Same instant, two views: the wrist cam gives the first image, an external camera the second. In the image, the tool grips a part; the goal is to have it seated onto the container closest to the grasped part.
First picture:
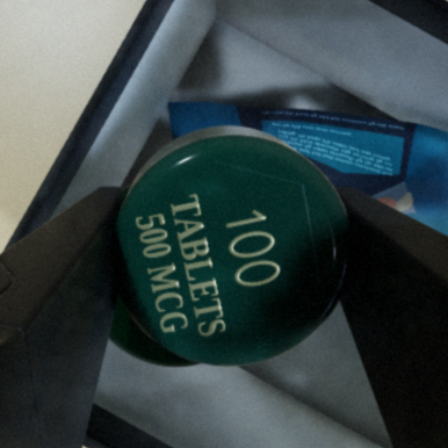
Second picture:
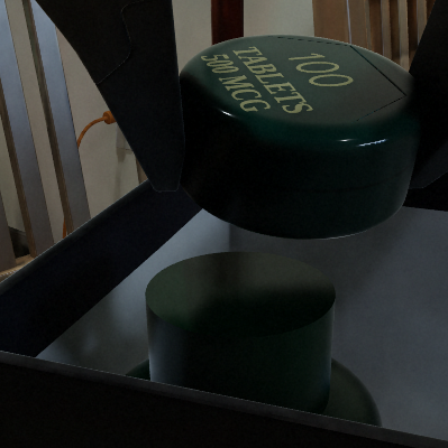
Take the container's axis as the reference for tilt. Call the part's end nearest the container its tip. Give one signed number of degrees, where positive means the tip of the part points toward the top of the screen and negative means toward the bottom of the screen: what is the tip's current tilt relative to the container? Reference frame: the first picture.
11
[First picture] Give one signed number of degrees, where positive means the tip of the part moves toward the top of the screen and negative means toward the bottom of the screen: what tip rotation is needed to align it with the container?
-11
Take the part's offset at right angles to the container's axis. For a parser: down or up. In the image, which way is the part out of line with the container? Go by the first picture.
up
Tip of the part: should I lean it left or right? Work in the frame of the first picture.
Right.
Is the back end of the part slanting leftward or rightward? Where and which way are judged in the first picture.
It slants rightward.
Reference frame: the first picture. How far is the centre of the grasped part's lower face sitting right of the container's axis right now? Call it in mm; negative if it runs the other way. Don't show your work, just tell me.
11.4
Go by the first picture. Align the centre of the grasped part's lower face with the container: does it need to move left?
Yes
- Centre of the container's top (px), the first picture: (170, 290)
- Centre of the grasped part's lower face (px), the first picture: (225, 227)
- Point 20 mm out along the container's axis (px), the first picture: (164, 312)
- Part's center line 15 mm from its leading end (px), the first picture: (232, 253)
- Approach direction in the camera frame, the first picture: [-0.02, 0.01, 1.00]
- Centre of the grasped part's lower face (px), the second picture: (291, 176)
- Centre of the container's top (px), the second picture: (240, 290)
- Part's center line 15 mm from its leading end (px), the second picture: (302, 94)
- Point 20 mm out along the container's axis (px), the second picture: (240, 172)
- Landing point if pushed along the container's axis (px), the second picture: (289, 249)
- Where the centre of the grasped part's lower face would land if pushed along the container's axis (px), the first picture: (223, 221)
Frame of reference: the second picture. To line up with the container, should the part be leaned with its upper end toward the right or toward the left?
Its upper end should be leaned toward the left.
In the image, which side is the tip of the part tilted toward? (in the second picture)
Left
